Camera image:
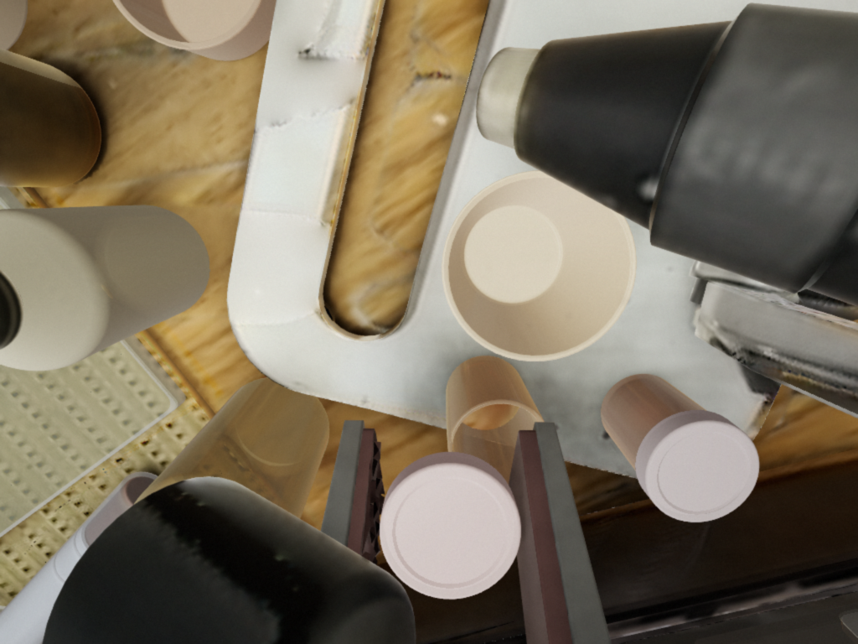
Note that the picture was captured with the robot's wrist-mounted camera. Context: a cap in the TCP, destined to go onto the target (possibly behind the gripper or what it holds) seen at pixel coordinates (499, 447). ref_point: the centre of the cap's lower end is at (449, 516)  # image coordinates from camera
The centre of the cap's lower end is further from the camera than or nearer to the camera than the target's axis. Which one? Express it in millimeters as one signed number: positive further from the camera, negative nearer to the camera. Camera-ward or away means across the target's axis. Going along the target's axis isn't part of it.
+2

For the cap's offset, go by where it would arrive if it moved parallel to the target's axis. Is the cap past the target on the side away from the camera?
Yes

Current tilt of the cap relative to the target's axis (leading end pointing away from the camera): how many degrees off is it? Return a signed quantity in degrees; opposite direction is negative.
+10

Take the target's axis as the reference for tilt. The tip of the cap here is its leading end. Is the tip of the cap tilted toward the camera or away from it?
away

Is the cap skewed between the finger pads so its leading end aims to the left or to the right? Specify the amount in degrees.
0°
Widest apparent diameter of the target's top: 104 px
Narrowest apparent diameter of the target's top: 92 px
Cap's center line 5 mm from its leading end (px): (449, 531)
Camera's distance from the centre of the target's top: 10.7 cm
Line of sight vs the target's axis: 30°
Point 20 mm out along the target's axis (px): (516, 506)
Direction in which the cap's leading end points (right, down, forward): [0.02, -0.08, 1.00]
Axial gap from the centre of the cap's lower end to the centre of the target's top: 18 mm
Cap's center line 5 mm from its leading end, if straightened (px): (450, 535)
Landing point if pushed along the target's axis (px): (445, 464)
